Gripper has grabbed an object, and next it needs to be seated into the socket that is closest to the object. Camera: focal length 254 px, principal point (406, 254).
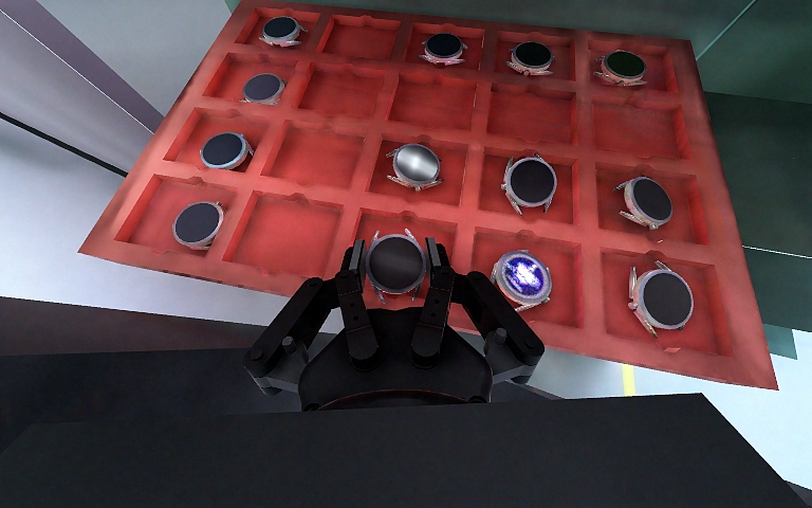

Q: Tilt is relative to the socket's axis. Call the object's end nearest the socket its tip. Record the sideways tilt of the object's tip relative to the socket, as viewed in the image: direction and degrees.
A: Left, 6.2°

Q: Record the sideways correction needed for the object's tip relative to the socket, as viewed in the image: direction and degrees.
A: Right, 6.2°

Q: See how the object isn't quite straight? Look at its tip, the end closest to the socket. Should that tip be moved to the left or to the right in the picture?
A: Right

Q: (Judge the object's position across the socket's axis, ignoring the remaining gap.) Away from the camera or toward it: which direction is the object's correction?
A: Away from the camera.

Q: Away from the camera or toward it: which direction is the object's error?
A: Toward the camera.

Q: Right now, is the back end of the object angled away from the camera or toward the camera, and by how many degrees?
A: Toward the camera, 6.5 degrees

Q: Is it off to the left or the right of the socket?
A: left

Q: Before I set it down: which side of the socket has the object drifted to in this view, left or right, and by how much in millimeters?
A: Left, 5.8 millimeters
